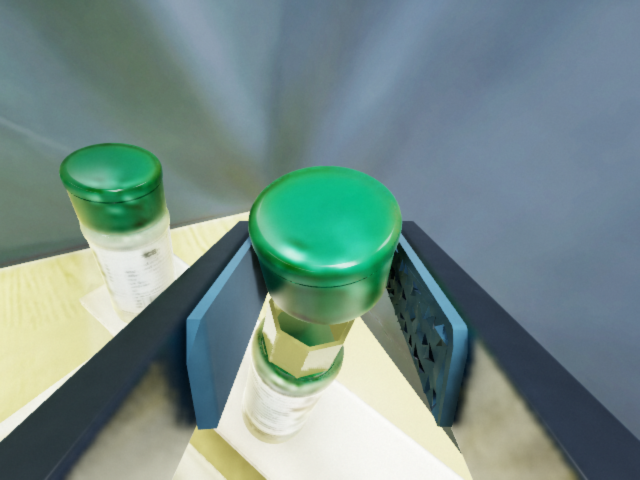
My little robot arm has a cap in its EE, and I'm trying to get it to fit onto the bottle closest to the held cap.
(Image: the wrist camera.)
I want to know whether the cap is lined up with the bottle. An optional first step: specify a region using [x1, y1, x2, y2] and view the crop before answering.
[210, 200, 420, 410]
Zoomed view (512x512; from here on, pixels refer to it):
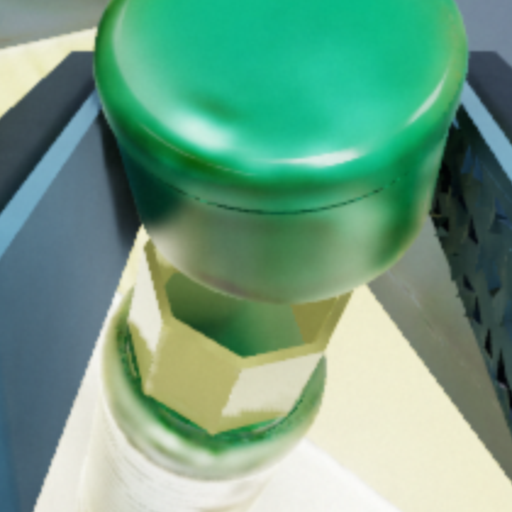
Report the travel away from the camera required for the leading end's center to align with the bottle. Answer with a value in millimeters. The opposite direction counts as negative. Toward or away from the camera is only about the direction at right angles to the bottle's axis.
0
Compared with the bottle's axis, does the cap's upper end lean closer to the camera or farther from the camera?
closer
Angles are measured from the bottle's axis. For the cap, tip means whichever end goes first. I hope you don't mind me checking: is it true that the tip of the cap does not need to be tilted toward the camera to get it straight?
No
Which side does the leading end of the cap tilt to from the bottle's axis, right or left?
right
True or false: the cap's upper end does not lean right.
true
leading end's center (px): (282, 167)
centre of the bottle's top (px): (251, 266)
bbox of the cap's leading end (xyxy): [133, 59, 433, 305]
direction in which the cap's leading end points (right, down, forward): [0.03, 0.65, 0.76]
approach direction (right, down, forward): [-0.22, 0.69, 0.69]
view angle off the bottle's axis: 34°
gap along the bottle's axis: 20 mm
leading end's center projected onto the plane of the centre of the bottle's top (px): (247, 263)
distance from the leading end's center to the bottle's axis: 1 mm
